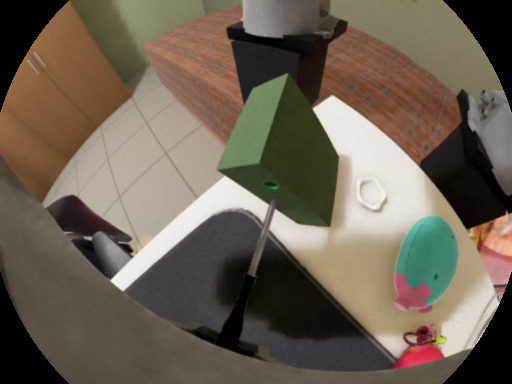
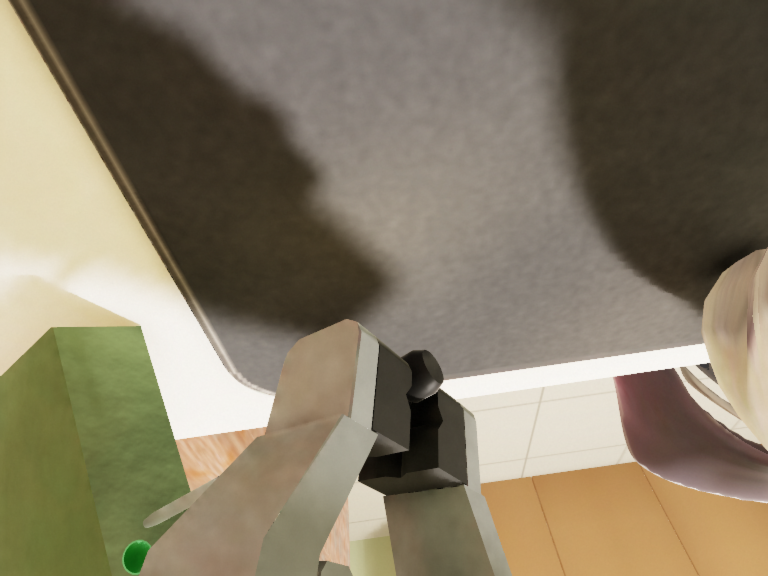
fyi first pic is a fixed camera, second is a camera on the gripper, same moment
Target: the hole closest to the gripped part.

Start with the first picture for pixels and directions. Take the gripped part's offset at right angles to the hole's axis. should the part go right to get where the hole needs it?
no
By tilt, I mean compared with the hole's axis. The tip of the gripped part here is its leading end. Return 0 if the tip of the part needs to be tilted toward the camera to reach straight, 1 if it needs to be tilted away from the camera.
1
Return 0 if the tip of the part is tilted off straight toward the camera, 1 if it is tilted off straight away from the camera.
0
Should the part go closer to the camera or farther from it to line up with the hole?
Closer
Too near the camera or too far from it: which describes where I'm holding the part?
Too far from it.
